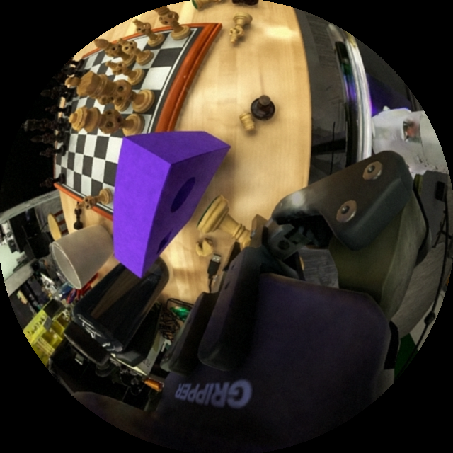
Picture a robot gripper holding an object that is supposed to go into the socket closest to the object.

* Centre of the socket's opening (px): x=183, y=195
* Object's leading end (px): x=208, y=211
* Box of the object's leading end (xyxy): [196, 194, 220, 228]
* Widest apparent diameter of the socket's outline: 42 px
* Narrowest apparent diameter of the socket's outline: 10 px
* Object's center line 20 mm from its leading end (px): x=230, y=227
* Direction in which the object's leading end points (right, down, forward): [-0.82, -0.57, -0.01]
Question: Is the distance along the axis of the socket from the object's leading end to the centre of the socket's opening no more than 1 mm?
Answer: No
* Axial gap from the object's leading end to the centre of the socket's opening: 23.2 mm
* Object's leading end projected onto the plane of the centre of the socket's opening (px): x=183, y=195
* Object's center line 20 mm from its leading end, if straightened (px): x=231, y=226
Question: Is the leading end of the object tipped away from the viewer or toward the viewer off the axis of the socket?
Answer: Away
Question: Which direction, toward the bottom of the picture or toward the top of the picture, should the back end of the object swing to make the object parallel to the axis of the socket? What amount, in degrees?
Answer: 2° up
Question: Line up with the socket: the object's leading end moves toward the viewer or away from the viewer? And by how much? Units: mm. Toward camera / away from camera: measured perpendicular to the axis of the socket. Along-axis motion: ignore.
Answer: Unclear from this view: somewhere between 2.0 mm toward and 11.0 mm away. A closer look or another angle would help.
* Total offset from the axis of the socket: 0.2 mm
